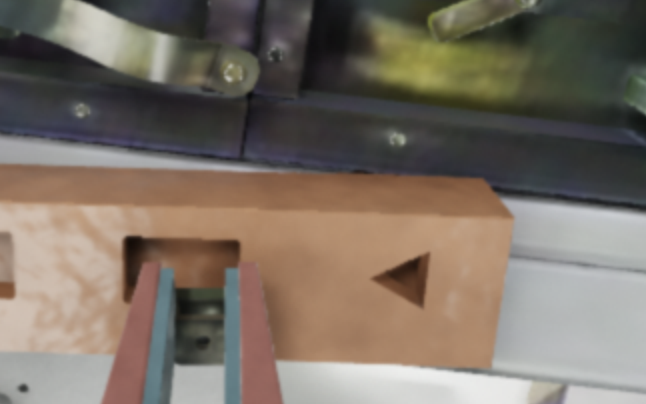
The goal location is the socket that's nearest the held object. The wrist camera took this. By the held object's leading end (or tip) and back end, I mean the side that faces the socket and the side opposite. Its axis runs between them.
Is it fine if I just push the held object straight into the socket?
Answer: Not yet. Roll the held object 3 degrees clockwise, as seen from its back end. Move the held object 3.8 mm to the left and 7.8 mm toward the viewer. Then slide it straight in.
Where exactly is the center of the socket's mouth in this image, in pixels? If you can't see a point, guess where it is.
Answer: (180, 272)
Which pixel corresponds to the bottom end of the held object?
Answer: (193, 310)
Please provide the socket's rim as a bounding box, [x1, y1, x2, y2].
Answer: [122, 236, 240, 307]
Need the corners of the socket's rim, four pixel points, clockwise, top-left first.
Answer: (122, 236), (240, 240), (237, 307), (122, 303)
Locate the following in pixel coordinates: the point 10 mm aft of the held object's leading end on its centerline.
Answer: (191, 334)
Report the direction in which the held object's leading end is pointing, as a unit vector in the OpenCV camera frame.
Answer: [0.03, -0.28, 0.96]
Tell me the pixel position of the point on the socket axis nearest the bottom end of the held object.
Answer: (180, 282)
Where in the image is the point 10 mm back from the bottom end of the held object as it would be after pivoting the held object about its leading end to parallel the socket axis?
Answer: (192, 334)
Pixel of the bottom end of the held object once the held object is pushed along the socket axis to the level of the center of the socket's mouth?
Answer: (194, 300)
